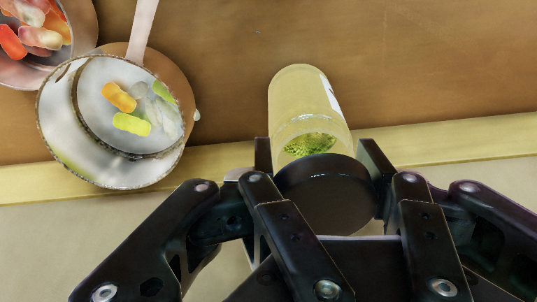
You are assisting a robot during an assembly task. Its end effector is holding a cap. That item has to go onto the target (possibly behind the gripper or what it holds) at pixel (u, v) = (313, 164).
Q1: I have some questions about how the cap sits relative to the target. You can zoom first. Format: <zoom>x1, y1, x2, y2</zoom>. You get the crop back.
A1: <zoom>200, 50, 390, 240</zoom>
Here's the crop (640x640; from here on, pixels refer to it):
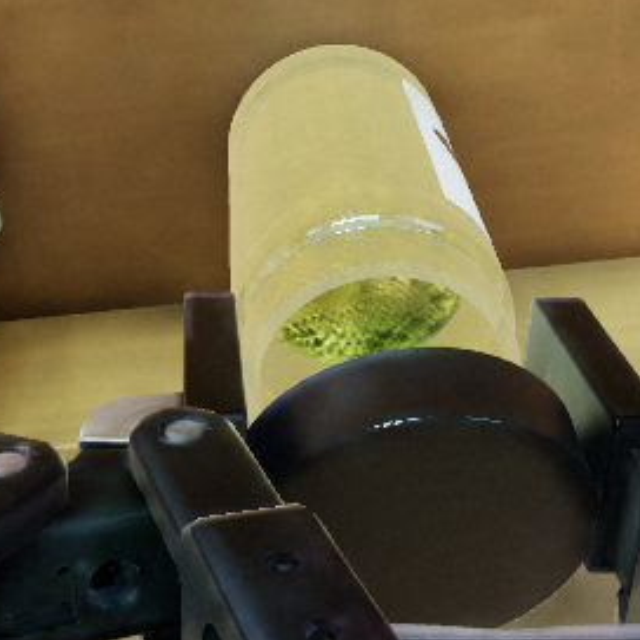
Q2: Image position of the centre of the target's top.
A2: [381, 386]
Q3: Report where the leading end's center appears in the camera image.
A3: [401, 472]
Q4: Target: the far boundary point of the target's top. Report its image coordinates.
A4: [403, 493]
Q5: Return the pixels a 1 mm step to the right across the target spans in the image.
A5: 7.3
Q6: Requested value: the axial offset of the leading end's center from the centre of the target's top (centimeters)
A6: 1.56 cm
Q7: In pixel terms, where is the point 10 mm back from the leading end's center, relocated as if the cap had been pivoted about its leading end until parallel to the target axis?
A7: [412, 524]
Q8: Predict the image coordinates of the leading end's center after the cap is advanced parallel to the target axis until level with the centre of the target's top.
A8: [387, 402]
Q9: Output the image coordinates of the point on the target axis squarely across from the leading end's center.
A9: [395, 455]
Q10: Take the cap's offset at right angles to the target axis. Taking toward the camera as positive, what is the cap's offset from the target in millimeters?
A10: -2.9 mm
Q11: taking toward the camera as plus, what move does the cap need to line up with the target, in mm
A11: +2.9 mm
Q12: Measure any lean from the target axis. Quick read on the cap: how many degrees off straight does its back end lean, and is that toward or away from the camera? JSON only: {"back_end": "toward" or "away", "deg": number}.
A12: {"back_end": "away", "deg": 11}
